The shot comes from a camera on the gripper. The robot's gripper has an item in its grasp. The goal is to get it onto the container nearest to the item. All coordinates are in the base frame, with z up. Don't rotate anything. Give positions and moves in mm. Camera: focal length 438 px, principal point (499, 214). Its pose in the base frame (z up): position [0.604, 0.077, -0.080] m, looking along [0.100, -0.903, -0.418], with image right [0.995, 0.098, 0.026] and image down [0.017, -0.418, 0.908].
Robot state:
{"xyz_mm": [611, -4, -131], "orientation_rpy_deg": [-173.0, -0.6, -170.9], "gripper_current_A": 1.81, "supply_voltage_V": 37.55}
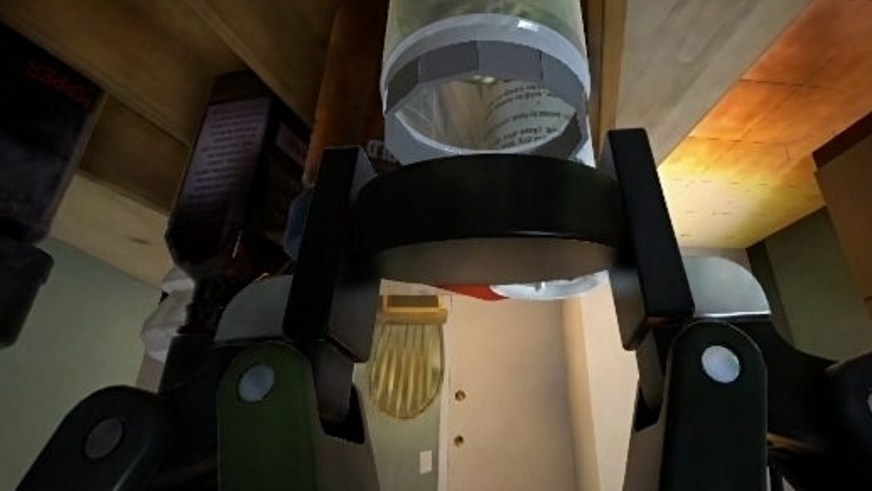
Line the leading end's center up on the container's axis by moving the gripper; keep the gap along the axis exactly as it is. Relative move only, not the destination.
[0, -2, 0]
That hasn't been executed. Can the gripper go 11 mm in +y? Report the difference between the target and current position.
[0, 11, 0]
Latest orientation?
[-173.0, -0.6, -170.9]
